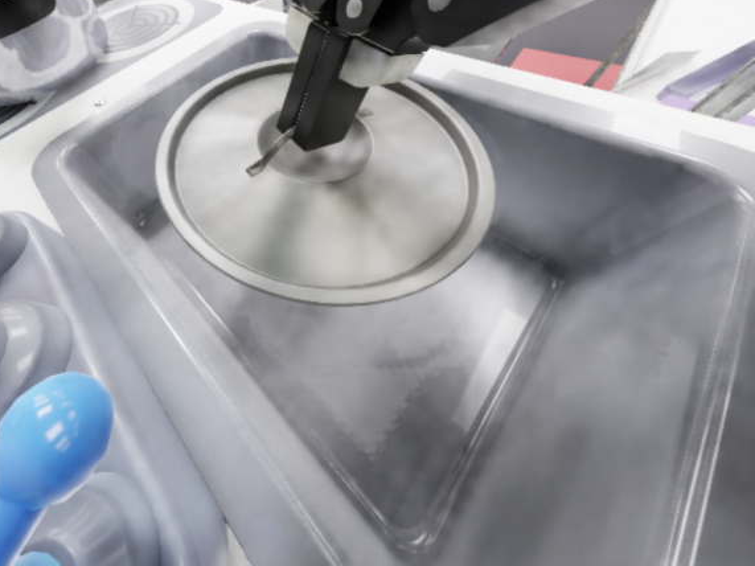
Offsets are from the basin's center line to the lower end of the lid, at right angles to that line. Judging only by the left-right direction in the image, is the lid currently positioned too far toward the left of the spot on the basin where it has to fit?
No
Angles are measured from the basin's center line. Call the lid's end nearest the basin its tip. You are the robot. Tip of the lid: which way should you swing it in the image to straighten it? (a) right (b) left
a
